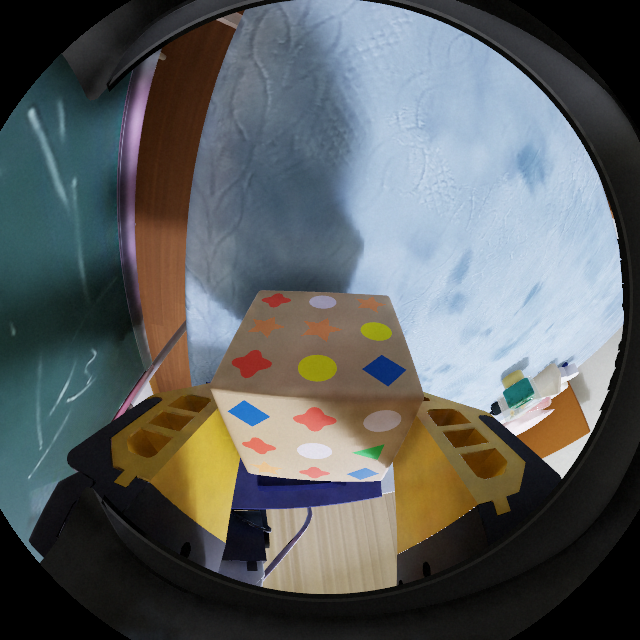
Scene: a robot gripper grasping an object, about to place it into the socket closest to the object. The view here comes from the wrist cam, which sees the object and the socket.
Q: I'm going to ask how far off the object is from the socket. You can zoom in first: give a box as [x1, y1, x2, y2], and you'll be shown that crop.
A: [180, 280, 420, 520]
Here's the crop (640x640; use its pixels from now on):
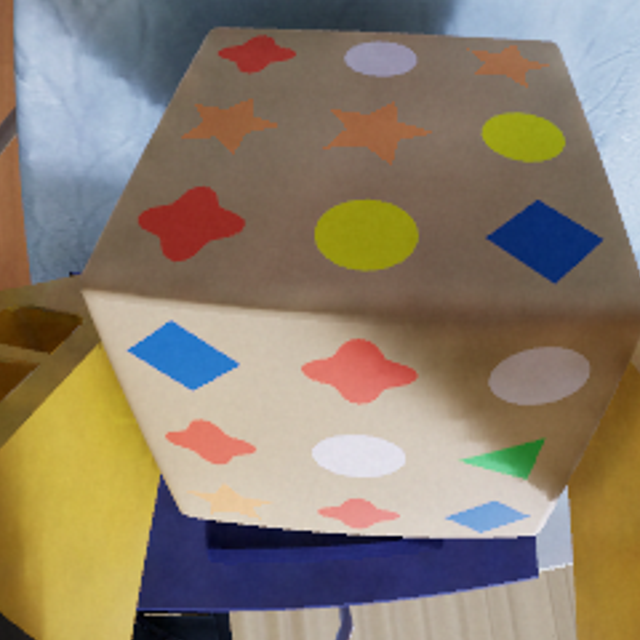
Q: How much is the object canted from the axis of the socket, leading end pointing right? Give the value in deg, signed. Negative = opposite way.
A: 13
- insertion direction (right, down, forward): [-0.26, 0.50, 0.83]
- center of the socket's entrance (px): (324, 446)
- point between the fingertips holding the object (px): (369, 303)
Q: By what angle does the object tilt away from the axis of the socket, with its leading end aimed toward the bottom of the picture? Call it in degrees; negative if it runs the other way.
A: 26
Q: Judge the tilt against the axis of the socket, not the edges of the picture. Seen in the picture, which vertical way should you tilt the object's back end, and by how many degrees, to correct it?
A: Down, 26°
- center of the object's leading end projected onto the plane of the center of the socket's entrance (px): (310, 417)
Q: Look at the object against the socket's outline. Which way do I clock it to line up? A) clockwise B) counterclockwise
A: B
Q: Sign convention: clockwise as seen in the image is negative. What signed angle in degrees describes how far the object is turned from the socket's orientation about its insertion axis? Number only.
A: -10
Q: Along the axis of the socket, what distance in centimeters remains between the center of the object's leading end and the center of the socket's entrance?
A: Unclear from nearly end-on: roughly 5.40 to 7.30 cm. A look from the side would help.
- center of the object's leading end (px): (368, 392)
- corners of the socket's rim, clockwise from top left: (204, 330), (427, 333), (444, 550), (207, 563)
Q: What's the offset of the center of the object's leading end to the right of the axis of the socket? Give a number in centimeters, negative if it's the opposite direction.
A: -0.37
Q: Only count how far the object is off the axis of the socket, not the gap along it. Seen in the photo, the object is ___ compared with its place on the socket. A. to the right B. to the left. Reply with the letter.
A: B
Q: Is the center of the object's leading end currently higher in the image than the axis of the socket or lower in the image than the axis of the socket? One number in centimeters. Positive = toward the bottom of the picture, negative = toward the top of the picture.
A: -0.74
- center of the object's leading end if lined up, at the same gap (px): (388, 434)
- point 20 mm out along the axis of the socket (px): (342, 443)
